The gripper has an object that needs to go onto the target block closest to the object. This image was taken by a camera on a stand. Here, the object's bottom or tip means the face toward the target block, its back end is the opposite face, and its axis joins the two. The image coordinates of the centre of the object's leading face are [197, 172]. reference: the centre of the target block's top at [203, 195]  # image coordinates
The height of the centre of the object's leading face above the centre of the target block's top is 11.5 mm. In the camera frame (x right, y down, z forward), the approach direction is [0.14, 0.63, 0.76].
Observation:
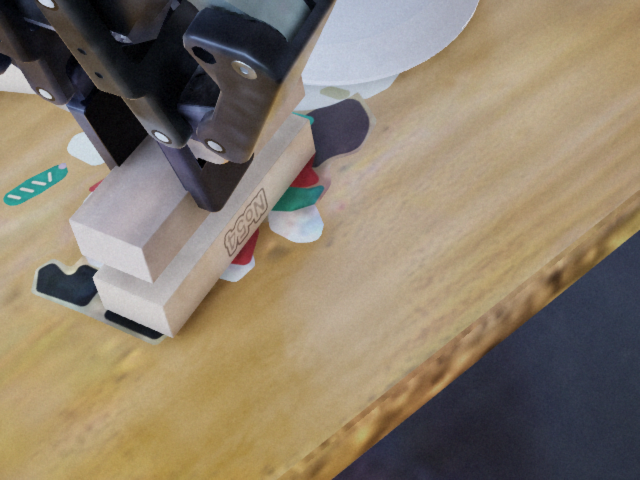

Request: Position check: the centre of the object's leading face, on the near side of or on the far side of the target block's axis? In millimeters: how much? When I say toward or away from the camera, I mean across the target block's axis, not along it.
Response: 1.6 mm to the near side

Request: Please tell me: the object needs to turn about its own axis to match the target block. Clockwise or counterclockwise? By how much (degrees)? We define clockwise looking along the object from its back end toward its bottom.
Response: 0°

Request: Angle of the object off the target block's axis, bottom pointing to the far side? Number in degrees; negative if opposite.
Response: -1
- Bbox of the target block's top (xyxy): [89, 93, 311, 308]
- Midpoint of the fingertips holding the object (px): [186, 165]
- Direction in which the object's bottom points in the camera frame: [0.14, 0.65, 0.75]
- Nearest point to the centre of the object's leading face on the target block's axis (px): [195, 168]
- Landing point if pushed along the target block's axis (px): [205, 199]
